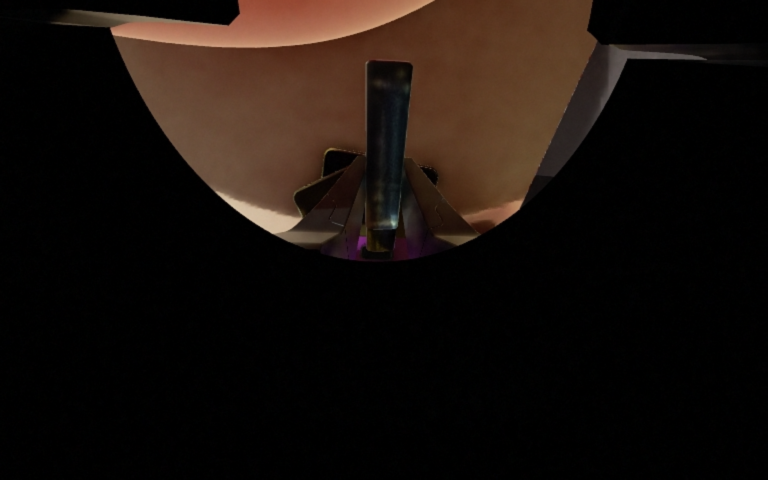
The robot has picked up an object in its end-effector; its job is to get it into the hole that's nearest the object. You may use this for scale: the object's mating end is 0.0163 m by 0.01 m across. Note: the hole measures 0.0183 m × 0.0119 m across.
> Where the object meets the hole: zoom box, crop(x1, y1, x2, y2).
crop(320, 170, 460, 310)
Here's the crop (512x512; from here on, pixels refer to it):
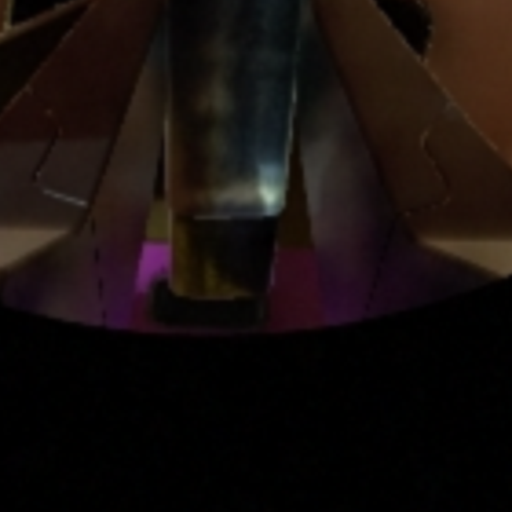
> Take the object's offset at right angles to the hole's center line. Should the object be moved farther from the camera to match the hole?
Yes
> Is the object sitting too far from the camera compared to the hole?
No
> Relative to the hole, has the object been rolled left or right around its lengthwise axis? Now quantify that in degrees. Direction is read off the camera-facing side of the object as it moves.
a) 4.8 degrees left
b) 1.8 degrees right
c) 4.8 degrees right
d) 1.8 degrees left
c
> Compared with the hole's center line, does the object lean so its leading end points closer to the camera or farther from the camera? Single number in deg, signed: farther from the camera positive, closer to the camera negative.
-1.4
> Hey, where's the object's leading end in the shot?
x=220, y=282
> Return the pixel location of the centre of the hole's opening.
x=207, y=302
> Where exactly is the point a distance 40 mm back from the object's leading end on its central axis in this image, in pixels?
x=231, y=54
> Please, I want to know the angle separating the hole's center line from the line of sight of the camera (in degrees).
47.4 degrees
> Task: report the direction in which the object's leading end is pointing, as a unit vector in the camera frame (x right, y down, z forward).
[-0.05, 0.78, 0.62]
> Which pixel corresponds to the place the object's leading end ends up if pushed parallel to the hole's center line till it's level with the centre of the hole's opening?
x=219, y=311
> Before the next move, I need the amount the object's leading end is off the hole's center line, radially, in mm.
2.9 mm
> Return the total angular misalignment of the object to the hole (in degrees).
1.5 degrees
